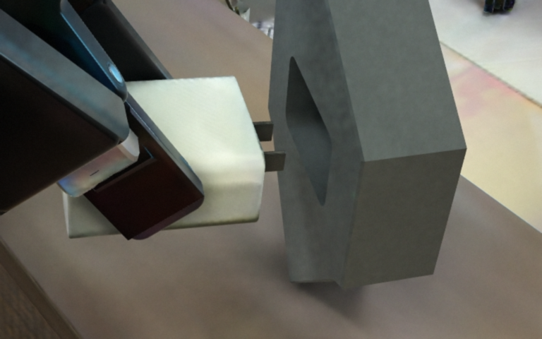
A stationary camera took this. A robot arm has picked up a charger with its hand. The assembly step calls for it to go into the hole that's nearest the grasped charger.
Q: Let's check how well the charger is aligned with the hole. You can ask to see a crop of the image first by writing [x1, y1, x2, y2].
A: [100, 50, 370, 320]
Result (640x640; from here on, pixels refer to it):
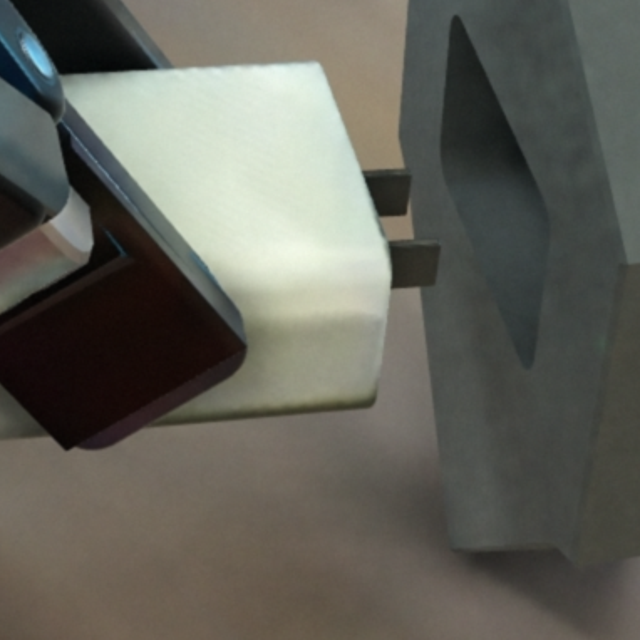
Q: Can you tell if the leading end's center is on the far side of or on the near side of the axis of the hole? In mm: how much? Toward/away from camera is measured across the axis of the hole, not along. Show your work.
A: Leading end at (422, 226), hole at (490, 189)
Gap along the axis ≈ 7.8 mm
Pushed straight in, it lands at (489, 217)
Its miss has a component of 4.2 px to the far side
Scale that way ≈ 2.37 px/mm
Offset = 4.2 / 2.37 = 1.8 mm
Answer: Far side, 1.8 mm
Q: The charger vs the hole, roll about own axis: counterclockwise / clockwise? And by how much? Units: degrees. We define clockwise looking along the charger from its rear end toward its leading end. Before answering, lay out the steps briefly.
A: Across its leading end, its midline runs from (419, 247) to (425, 204)
Matched to the hole, that would run from (419, 246) to (426, 205)
So it's rolled about 2° counterclockwise
Answer: Counterclockwise, 2 deg
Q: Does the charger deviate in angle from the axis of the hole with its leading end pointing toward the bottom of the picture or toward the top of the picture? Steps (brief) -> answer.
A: Leading end at (422, 226)
20 mm back along its center line: (247, 238)
If it were straight, that would be at (247, 247)
The difference has a component of 8.9 px toward the top of the picture
At about 9.12 px/mm, that's 8.9 / 9.12 = 1.0 mm
Its rear end leans asin(1.0 / 20) = 3° that way, so its leading end points toward the bottom of the picture
Answer: Down
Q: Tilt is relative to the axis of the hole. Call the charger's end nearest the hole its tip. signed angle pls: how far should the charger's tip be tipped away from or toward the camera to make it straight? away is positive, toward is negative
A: -2°
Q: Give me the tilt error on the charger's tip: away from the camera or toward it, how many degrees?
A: Away from the camera, 2°
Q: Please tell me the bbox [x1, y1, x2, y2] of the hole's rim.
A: [437, 1, 553, 386]
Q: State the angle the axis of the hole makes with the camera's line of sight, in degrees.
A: 75 deg
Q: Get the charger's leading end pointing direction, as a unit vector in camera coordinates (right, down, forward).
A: [0.96, -0.08, 0.25]
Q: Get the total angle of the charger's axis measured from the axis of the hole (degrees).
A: 3 deg
